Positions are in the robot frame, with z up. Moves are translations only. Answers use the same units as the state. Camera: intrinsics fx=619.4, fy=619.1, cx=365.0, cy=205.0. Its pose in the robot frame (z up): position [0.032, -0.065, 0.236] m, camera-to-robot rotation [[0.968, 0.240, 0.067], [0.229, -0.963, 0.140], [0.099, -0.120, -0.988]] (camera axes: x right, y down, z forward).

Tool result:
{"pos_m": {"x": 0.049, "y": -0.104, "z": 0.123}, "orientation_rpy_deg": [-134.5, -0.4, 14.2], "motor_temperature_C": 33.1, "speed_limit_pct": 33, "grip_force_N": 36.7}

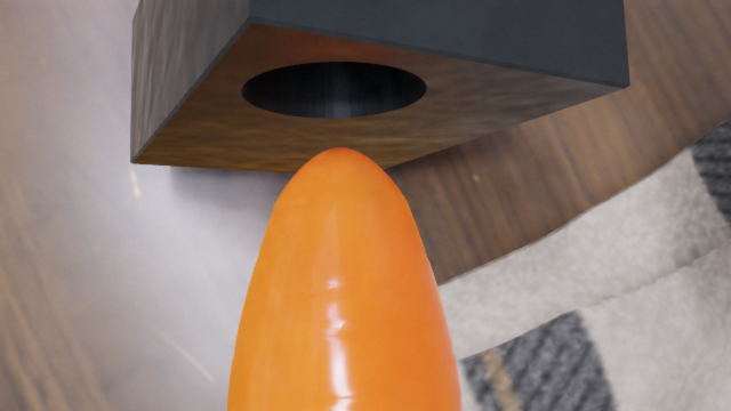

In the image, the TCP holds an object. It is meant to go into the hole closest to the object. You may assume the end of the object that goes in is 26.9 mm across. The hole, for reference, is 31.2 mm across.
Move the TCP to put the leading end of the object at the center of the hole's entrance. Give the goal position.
{"x": 0.046, "y": -0.096, "z": 0.127}
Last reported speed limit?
33%
